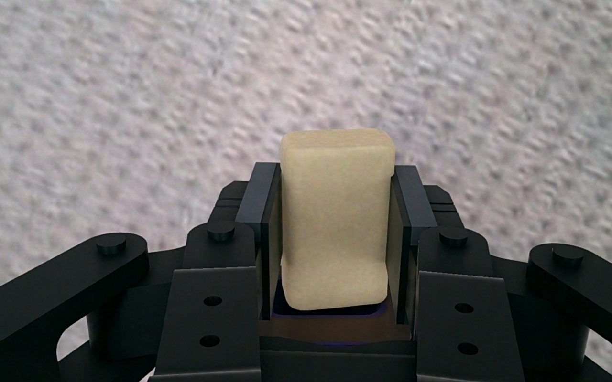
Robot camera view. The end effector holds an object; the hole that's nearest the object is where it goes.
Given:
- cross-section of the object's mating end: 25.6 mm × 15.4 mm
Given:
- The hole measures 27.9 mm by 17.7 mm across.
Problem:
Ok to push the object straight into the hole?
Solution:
No. Turn the object 11° clockwise, as seen from its back end. Move the object 2.3 mm left. Then guide it straight in.
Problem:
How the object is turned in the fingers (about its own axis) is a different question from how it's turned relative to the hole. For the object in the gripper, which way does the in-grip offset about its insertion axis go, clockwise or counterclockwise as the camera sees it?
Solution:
counterclockwise
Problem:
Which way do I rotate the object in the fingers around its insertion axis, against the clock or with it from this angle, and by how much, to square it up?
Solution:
With the clock, 11°
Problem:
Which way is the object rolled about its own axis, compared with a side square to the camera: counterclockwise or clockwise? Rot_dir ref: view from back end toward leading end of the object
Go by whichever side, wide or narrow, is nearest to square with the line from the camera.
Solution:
Counterclockwise
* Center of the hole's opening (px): [324, 295]
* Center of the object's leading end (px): [333, 293]
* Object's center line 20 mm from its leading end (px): [335, 222]
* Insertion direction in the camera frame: [0.02, 0.92, 0.39]
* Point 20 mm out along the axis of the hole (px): [324, 225]
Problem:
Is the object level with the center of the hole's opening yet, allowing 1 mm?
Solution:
Yes
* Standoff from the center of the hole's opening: 0.8 mm
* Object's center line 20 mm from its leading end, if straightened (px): [333, 222]
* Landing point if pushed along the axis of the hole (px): [333, 296]
